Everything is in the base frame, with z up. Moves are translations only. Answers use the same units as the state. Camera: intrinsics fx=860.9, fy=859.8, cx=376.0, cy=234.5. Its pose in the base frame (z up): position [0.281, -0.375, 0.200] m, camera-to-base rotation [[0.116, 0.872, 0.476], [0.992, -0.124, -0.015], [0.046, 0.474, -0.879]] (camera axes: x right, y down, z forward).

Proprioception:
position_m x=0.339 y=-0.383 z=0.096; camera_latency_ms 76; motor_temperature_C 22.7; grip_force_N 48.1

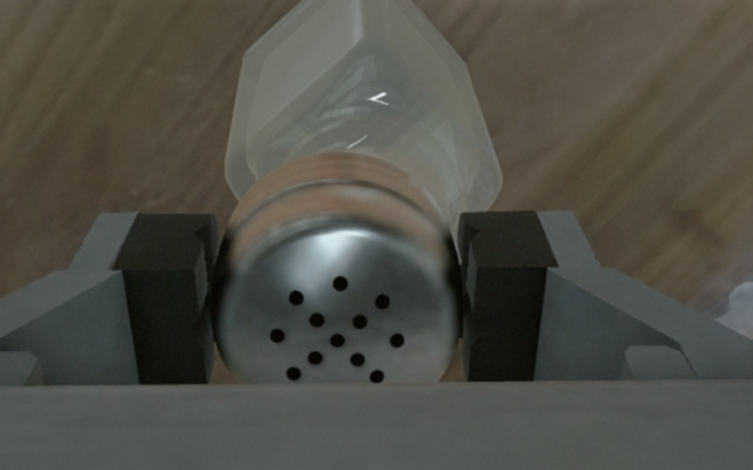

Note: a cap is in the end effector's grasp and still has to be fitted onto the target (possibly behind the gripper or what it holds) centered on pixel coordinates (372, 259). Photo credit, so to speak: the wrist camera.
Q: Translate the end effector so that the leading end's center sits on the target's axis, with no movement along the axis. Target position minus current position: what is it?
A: x=0.001 y=0.005 z=0.000
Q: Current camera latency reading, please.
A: 76 ms
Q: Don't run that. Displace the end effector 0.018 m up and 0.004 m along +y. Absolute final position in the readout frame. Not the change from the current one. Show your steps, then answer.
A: Now at x=0.339 y=-0.383 z=0.096
Move by x=0.000 y=0.004 z=0.018
x: 0.339 + 0.000 = 0.339
y: -0.383 + 0.004 = -0.379
z: 0.096 + 0.018 = 0.114
Answer: x=0.339 y=-0.379 z=0.114
